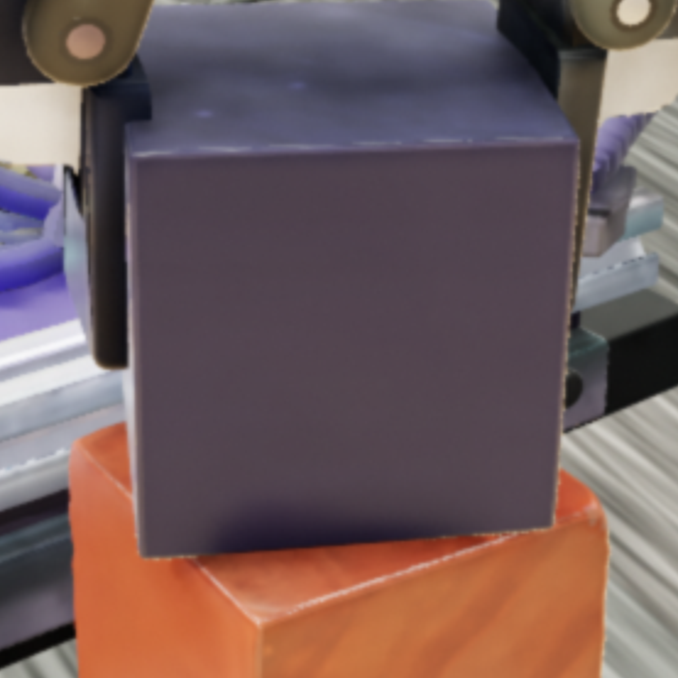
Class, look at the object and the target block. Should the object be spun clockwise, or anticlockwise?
anticlockwise
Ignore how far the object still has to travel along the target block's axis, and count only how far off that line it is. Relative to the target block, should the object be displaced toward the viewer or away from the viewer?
Toward the viewer
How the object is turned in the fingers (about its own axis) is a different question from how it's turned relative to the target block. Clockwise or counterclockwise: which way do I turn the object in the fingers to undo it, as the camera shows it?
counterclockwise
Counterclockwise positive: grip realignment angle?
+7°
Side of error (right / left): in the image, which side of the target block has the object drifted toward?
Left
